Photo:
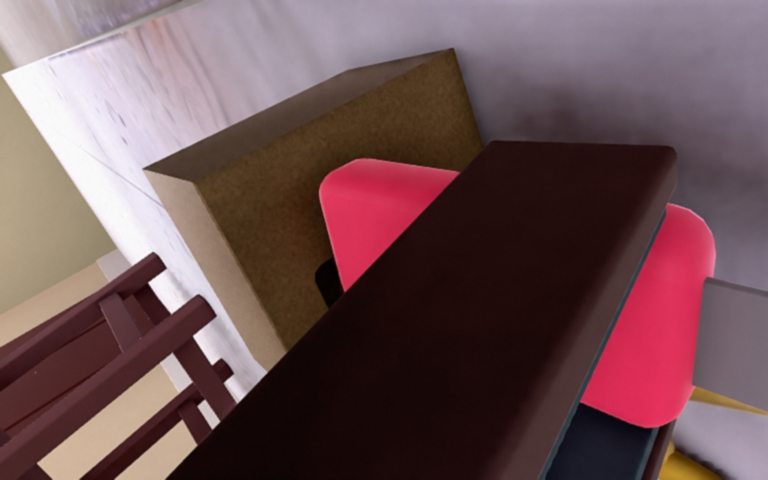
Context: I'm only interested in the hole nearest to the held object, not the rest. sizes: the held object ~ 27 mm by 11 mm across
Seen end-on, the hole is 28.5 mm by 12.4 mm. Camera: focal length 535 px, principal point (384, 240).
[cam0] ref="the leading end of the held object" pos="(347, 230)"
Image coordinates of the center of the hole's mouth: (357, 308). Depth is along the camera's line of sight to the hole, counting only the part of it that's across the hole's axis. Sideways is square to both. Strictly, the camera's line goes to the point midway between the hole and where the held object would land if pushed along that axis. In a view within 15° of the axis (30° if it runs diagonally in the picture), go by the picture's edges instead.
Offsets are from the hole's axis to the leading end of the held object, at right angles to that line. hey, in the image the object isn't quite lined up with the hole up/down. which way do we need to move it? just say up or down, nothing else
down
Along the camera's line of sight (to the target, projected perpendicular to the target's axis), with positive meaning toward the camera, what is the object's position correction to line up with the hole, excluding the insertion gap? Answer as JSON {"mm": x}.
{"mm": -20.3}
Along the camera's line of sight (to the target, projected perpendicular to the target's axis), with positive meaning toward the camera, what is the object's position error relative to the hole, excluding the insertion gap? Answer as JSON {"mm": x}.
{"mm": 20.3}
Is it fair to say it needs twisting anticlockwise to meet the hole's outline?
Yes
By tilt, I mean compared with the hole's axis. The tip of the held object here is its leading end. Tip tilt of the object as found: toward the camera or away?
As found, the tip is tilted 13° toward the camera.
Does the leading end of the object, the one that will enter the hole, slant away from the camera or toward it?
toward
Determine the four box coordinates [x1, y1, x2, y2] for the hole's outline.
[310, 241, 399, 372]
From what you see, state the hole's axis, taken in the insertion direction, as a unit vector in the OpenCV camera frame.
[-0.55, -0.16, 0.82]
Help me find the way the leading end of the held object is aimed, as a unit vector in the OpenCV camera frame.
[-0.71, -0.21, 0.67]
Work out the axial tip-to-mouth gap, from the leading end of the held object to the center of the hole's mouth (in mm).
16.5
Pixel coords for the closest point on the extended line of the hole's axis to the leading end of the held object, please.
(399, 330)
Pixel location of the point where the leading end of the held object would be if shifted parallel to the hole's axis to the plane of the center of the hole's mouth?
(308, 219)
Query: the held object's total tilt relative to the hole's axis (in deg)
13
